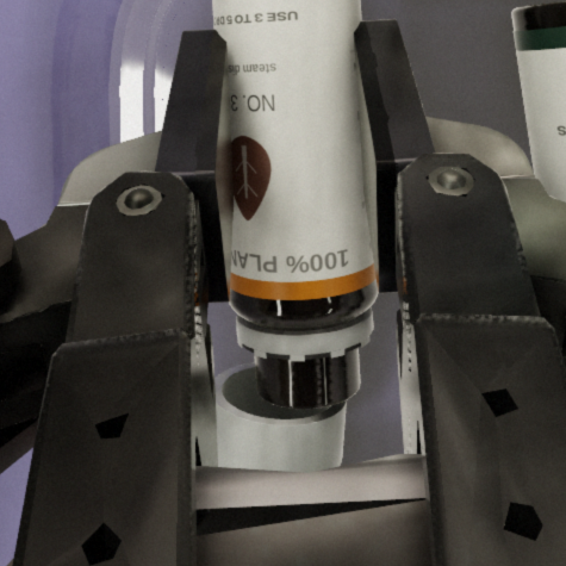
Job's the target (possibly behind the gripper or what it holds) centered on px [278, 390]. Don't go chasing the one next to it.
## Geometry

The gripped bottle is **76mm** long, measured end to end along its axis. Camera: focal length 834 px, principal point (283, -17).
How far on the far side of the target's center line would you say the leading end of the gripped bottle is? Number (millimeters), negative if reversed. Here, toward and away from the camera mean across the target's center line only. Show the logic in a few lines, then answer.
Leading end at (308, 386), target at (278, 390)
Gap along the axis ≈ 1.3 mm
Pushed straight in, it lands at (307, 394)
Its miss has a component of 1.6 px towards the camera
Scale that way ≈ 2.95 px/mm
Offset = 1.6 / 2.95 = 0.5 mm
Answer: -0.5

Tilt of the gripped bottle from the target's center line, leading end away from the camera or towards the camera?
Towards

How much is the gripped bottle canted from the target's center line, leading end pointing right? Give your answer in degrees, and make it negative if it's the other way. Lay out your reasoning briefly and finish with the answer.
Leading end at (308, 386)
50 mm back along its center line: (290, 67)
If it were straight, that would be at (328, 68)
The difference has a component of 37.7 px left
At about 6.27 px/mm, that's 37.7 / 6.27 = 6.0 mm
Its back end leans asin(6.0 / 50) = 7° that way, so its leading end points right
Answer: 7

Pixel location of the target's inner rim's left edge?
(221, 386)

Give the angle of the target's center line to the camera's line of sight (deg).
65 degrees

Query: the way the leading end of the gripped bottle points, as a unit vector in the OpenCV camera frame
[0.06, 1.00, -0.06]
